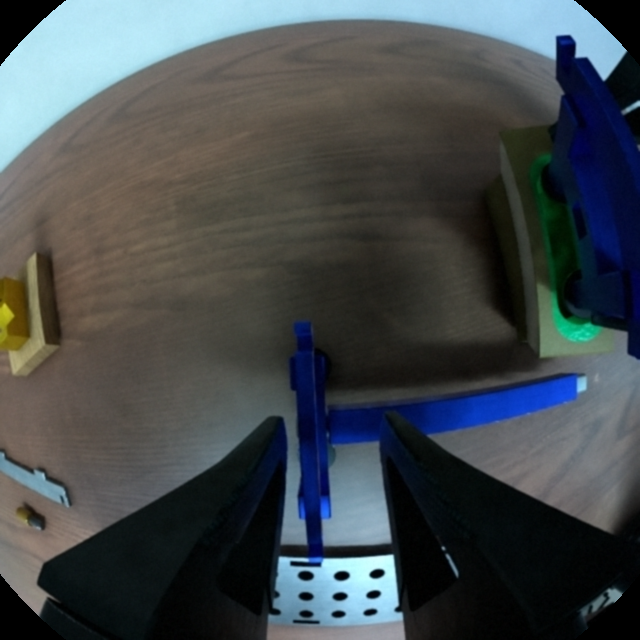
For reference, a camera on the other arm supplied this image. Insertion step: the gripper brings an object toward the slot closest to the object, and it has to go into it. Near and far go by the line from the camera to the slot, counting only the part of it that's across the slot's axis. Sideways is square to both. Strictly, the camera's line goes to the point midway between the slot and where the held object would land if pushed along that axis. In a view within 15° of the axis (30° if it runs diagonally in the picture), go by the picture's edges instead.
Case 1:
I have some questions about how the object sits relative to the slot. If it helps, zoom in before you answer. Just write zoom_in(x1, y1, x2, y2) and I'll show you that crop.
zoom_in(300, 60, 640, 400)
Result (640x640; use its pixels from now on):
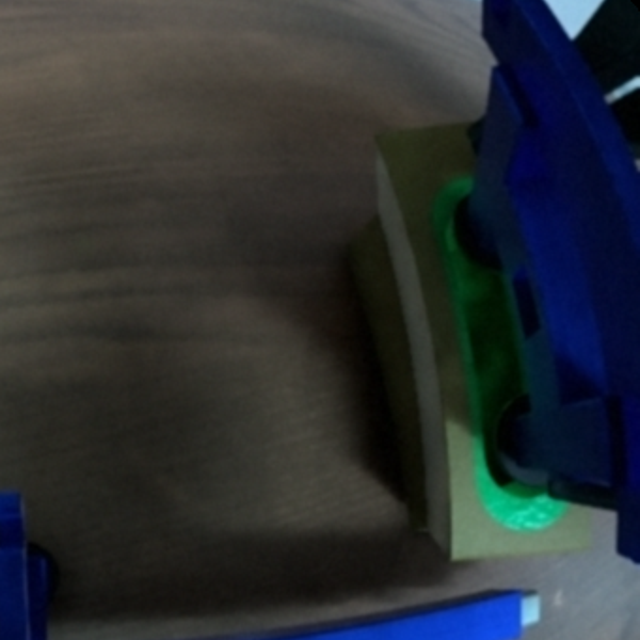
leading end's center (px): [516, 333]
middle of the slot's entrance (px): [513, 343]
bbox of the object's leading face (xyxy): [452, 196, 569, 485]
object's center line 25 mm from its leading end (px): [540, 310]
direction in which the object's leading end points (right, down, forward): [0.61, -0.08, 0.79]
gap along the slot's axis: 4.0 mm
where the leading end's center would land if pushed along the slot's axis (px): [512, 336]
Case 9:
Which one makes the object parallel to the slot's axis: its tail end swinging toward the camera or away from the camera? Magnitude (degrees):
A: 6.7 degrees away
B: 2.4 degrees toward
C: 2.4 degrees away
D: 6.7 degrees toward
C
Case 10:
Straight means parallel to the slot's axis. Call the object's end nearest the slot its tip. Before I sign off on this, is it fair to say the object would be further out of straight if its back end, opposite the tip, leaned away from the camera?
No
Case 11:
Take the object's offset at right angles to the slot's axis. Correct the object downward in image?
Yes
